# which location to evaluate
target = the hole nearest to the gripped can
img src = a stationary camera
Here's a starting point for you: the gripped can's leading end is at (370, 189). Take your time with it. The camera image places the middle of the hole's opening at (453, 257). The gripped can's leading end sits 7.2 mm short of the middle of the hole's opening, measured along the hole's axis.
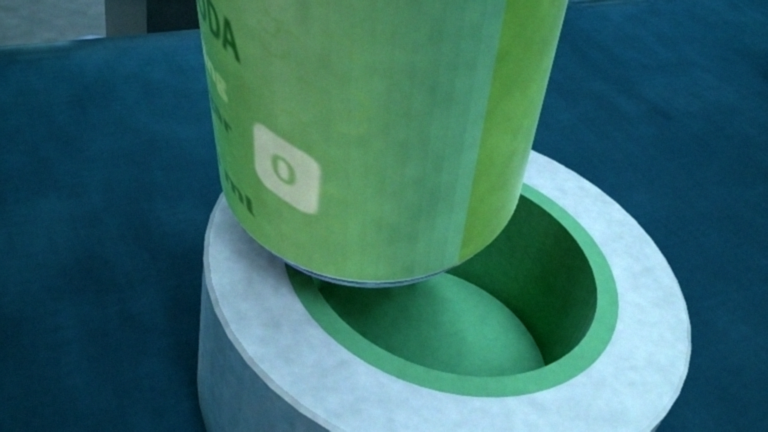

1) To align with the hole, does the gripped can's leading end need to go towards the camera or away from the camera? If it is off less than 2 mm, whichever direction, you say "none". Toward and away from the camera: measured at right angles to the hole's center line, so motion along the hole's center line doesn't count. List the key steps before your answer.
Leading end at (370, 189), hole at (453, 257)
Gap along the axis ≈ 7.2 mm
Pushed straight in, it lands at (364, 217)
Its miss has a component of 15.5 px away from the camera
Scale that way ≈ 3.29 px/mm
Offset = 15.5 / 3.29 = 4.7 mm
Final answer: towards
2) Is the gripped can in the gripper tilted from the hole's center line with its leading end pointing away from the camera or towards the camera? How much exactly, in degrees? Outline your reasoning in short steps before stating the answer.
If it were straight, the gripped can would be seen about 52° from end-on
It's seen about 45° from end-on
Its back end leans 52 - 45 = 7° towards the camera, so its leading end points away from the camera
Final answer: 7° away
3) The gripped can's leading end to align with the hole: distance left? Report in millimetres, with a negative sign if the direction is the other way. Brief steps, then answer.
Leading end at (370, 189), hole at (453, 257)
Gap along the axis ≈ 7.2 mm
Pushed straight in, it lands at (364, 217)
Its miss has a component of 96.2 px left
Scale that way ≈ 5.05 px/mm
Offset = 96.2 / 5.05 = 19.0 mm
Final answer: -19.0
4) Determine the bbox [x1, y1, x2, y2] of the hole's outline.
[306, 165, 596, 376]
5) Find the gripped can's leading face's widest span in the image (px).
259
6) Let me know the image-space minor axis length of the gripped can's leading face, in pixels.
184
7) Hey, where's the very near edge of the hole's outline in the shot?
(431, 369)
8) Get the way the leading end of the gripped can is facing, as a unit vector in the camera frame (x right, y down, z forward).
[-0.05, 0.68, 0.73]
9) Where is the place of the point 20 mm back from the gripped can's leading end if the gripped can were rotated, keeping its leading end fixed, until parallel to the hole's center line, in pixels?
(389, 103)
